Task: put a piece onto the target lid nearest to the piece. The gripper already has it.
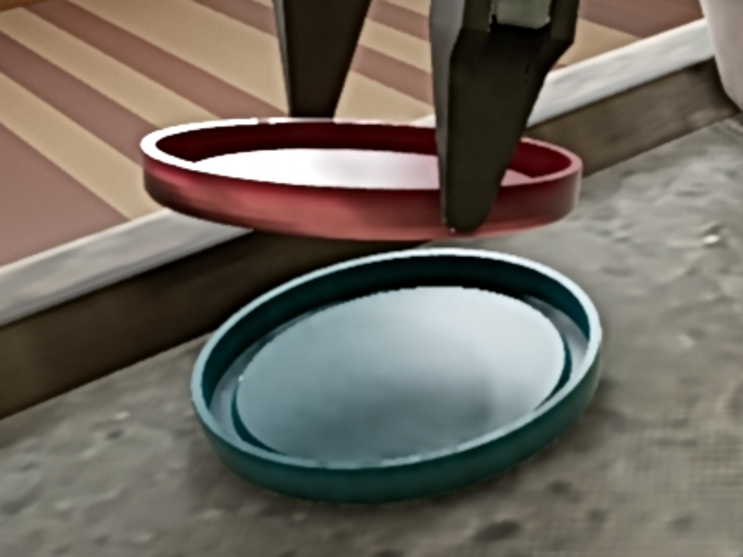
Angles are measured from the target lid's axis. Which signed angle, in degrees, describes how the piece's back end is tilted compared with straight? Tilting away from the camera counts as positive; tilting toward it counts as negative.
+14°

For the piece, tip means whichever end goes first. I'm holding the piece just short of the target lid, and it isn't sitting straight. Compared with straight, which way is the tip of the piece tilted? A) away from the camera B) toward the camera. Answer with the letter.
B

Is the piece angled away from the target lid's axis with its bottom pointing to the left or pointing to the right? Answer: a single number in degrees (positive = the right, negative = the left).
-11

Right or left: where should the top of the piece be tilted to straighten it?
left

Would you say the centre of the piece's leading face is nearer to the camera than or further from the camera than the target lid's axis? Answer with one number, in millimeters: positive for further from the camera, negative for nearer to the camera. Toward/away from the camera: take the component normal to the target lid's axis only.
0.4

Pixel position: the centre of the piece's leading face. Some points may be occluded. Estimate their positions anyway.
(366, 195)

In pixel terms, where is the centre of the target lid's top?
(398, 344)

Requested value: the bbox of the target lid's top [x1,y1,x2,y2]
[190, 249, 601, 467]

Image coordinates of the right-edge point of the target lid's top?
(597, 310)

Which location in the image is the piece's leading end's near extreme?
(384, 241)

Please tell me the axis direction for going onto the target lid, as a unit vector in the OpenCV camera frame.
[0.07, 0.90, 0.42]

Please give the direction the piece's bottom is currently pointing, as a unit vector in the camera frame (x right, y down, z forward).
[-0.07, 0.98, 0.16]

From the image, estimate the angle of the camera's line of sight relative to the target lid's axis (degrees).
59

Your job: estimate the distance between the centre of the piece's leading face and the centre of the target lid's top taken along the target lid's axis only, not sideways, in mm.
33.5

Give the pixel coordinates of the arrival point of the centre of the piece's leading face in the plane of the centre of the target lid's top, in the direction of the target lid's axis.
(390, 345)

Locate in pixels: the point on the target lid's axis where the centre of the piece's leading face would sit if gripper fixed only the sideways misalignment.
(375, 194)
